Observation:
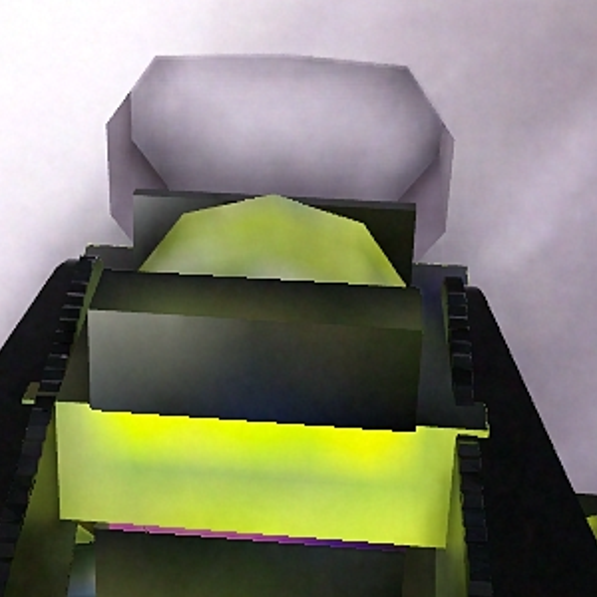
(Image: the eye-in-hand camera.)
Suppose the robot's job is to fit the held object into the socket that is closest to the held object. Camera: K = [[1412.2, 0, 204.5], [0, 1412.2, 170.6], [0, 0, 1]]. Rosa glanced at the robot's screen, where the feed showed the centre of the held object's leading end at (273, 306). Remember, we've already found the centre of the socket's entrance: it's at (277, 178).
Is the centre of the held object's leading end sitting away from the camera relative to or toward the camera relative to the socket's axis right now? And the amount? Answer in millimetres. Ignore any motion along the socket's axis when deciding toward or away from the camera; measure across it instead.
away, 0.3 mm
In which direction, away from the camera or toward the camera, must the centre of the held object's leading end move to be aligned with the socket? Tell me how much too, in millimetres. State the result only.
toward, 0.3 mm
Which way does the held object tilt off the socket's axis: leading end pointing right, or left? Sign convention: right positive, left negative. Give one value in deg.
+1.1
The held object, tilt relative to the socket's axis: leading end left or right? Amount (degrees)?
right, 1.1°
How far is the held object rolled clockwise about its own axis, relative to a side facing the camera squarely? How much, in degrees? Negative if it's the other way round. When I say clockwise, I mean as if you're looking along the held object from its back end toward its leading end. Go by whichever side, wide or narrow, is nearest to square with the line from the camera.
-5.3
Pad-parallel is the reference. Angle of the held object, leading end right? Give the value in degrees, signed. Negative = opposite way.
+0.8
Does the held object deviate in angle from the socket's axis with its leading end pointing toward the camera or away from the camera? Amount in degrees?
away, 8.1°
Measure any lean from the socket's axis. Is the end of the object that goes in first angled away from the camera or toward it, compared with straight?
away
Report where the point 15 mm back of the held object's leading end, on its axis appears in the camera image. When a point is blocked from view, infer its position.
(255, 437)
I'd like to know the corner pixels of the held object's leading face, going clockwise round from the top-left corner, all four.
(87, 244), (467, 266), (457, 368), (90, 345)
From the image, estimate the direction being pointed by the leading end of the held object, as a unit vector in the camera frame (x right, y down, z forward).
[0.11, -0.39, 0.91]
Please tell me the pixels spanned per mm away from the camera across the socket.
11.5
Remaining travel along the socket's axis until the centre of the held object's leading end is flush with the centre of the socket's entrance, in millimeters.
15.3 mm
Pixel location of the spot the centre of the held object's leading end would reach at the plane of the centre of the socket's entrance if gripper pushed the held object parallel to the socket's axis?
(285, 182)
